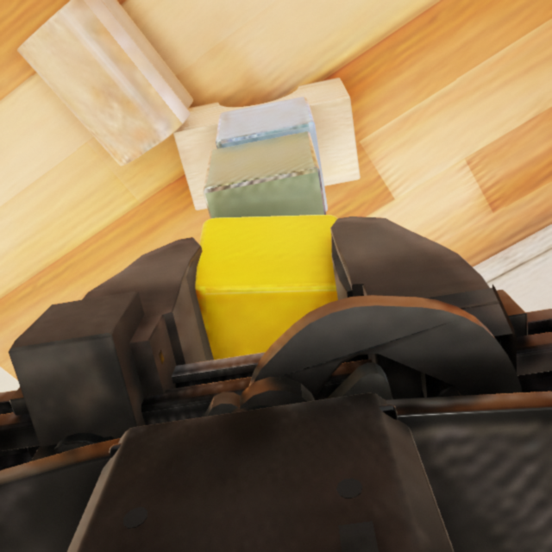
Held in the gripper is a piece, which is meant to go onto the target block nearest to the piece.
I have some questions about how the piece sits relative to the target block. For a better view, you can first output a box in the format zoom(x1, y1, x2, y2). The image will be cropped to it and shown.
zoom(80, 70, 410, 400)
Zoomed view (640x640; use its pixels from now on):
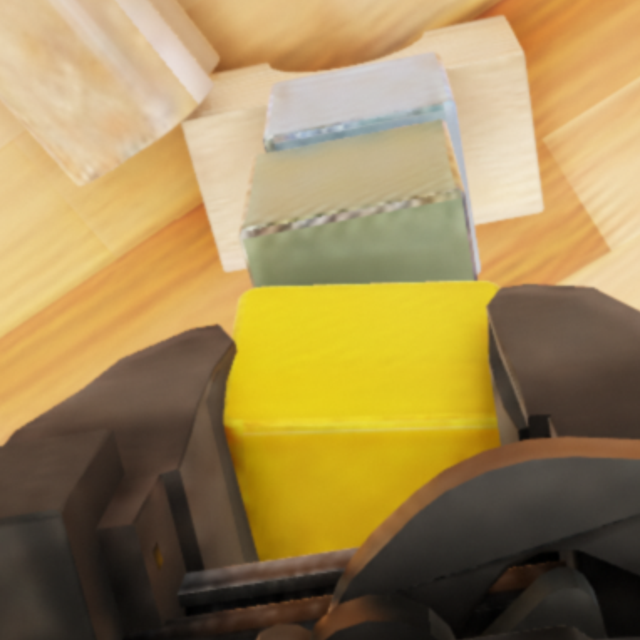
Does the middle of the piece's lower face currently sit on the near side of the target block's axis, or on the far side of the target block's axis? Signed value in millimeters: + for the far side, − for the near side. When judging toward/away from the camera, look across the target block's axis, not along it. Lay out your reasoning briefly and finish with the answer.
Leading end at (373, 394), target block at (371, 310)
Gap along the axis ≈ 24.6 mm
Pushed straight on, it lands at (367, 299)
Its miss has a component of 11.0 px to the near side
Scale that way ≈ 6.65 px/mm
Offset = 11.0 / 6.65 = 1.7 mm
Answer: -1.7
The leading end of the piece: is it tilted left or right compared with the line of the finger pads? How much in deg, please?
0 deg
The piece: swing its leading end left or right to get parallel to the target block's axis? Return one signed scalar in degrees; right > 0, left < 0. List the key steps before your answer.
Leading end at (373, 394)
20 mm back along its center line: (377, 496)
If it were straight, that would be at (378, 497)
The difference has a component of 1.5 px left
At about 9.91 px/mm, that's 1.5 / 9.91 = 0.2 mm
Its back end leans asin(0.2 / 20) = 1° that way, so its leading end points right
Answer: -1
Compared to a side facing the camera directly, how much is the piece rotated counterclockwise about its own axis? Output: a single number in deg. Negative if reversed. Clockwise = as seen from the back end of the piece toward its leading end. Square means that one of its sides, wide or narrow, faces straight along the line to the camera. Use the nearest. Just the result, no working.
-1
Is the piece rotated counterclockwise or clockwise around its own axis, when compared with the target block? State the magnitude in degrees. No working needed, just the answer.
Clockwise, 10 deg
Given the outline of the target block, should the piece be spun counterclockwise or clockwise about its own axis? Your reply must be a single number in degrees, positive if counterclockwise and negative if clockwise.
10
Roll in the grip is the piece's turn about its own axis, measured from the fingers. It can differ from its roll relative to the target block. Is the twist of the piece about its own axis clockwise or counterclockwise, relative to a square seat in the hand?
Clockwise
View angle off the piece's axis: 31 deg
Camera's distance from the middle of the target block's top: 15.6 cm
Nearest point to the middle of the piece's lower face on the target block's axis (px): (377, 406)
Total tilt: 1 deg
